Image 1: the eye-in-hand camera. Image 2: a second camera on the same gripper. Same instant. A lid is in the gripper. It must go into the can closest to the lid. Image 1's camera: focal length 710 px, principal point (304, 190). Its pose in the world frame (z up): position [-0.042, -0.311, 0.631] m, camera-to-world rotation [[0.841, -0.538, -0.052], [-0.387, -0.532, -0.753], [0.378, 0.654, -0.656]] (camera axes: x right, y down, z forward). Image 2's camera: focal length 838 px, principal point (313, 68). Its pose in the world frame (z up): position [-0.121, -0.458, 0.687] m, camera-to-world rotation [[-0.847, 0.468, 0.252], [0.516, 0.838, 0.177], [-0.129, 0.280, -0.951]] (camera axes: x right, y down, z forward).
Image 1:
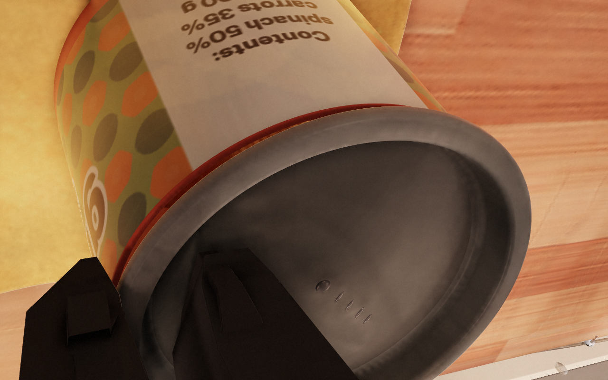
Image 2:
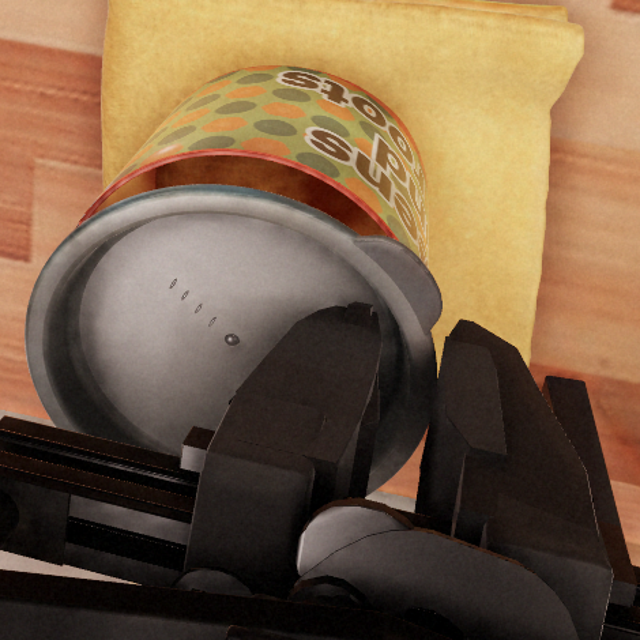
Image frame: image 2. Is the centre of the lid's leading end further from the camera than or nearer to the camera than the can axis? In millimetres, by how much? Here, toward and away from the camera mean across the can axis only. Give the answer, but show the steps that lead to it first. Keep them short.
Image 2: leading end at (234, 344), can at (237, 324)
Image 1: leading end at (321, 278), can at (312, 270)
Let g be the gap along the axis, d the offset away from image 2's camera, and s the offset to the right in image 2
s ≈ 0.5 mm
In image 2 it looks 3.1 mm out along the axis: 0.58 g + 0.81 d = 3.1
In image 1 it looks 1.7 mm out along the axis: 0.82 g - 0.42 d - 0.39 s = 1.7
Solving: g = 3.1 mm, d = 1.6 mm
Final answer: 1.6 mm further
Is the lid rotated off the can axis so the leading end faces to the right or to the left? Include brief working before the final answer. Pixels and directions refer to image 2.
Leading end at (234, 344)
10 mm back along its center line: (221, 388)
If it were straight, that would be at (219, 383)
The difference has a component of 3.4 px to the right
At about 6.48 px/mm, that's 3.4 / 6.48 = 0.5 mm
Its rear end leans asin(0.5 / 10) = 3° that way, so its leading end points to the left
Final answer: Left
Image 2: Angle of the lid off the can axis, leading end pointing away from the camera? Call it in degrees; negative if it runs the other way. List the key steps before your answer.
If it were straight, the lid would be seen about 37° from end-on
It's seen about 42° from end-on
Its rear end leans 42 - 37 = 5° further from the camera, so its leading end points nearer to the camera
Final answer: -5
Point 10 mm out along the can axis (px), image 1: (337, 319)
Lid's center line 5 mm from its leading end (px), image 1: (334, 301)
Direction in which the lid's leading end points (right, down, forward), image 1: [-0.37, -0.58, 0.72]
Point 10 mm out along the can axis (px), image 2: (224, 361)
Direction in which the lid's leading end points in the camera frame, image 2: [0.11, -0.37, 0.92]
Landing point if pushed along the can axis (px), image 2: (238, 333)
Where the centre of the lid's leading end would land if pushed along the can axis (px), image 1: (313, 263)
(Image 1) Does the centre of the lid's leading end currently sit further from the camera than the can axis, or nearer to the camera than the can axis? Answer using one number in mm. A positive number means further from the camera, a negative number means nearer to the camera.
-1.5
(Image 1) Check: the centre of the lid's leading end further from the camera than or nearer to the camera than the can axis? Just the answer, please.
Nearer
